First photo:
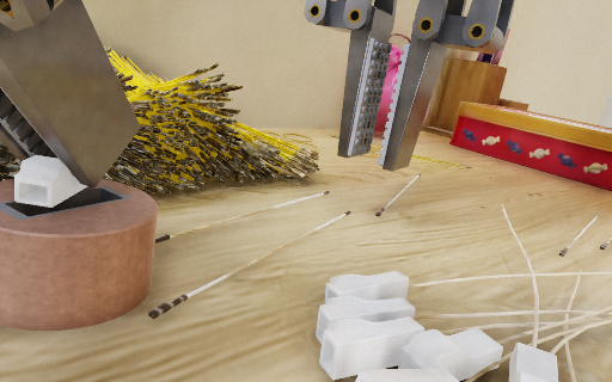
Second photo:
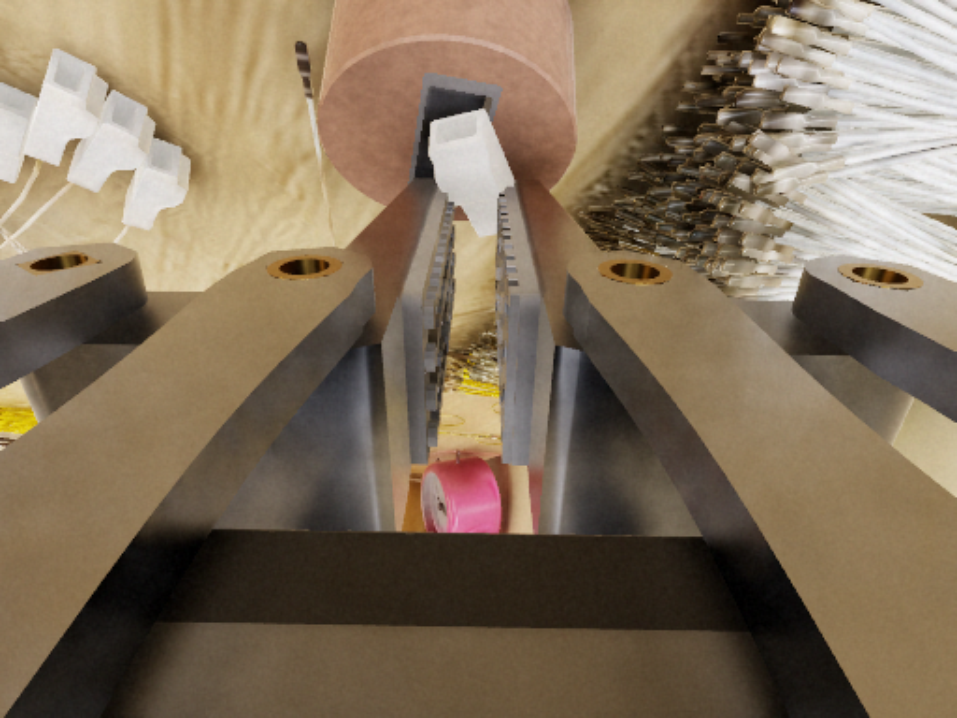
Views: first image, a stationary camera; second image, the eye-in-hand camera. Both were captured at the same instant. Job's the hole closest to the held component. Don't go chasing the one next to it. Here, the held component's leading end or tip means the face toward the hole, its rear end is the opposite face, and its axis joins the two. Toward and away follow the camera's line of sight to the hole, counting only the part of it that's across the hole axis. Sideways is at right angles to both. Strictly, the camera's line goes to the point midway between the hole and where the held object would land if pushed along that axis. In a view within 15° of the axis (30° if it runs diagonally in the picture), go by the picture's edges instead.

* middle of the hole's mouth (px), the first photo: [68, 200]
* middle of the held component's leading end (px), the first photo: [60, 190]
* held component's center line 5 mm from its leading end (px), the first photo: [60, 173]
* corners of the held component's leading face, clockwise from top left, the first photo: [13, 202], [67, 175], [99, 180], [52, 208]
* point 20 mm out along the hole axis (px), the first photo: [71, 128]
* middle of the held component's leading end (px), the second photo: [481, 165]
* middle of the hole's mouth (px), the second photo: [448, 149]
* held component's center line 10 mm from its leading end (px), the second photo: [480, 209]
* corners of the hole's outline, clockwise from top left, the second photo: [428, 85], [493, 97], [463, 198], [411, 190]
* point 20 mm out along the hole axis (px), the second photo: [442, 244]
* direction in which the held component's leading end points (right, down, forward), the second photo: [0.02, -0.93, 0.35]
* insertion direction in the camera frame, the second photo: [0.03, -0.94, 0.34]
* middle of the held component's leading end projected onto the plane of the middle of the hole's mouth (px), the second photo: [481, 162]
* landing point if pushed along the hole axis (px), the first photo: [60, 192]
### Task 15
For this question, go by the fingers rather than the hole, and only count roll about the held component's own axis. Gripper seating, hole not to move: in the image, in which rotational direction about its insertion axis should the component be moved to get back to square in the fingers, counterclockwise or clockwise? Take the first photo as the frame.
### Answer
Clockwise
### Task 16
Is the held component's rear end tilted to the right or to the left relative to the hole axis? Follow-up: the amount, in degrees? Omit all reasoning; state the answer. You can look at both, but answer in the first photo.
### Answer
1 degree left
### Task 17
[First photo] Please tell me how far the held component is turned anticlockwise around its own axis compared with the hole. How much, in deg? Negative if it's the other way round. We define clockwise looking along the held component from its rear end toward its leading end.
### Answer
30
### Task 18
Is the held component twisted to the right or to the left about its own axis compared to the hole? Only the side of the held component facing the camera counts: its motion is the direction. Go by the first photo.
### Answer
right
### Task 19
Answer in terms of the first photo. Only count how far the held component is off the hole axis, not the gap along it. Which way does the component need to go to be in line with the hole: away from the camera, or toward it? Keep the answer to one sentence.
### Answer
It needs to go toward the camera.
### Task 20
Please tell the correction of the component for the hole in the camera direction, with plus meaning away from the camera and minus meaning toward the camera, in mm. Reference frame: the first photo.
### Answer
-6.7 mm
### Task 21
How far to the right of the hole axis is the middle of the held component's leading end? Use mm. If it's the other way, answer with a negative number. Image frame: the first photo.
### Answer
-2.0
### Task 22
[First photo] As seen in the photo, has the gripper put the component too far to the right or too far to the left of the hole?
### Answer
It has put it too far to the left.
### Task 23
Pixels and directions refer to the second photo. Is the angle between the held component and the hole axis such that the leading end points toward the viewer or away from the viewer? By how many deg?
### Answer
1 degree away
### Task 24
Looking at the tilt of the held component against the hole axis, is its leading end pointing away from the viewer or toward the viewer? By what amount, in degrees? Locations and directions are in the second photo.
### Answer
1 degree away
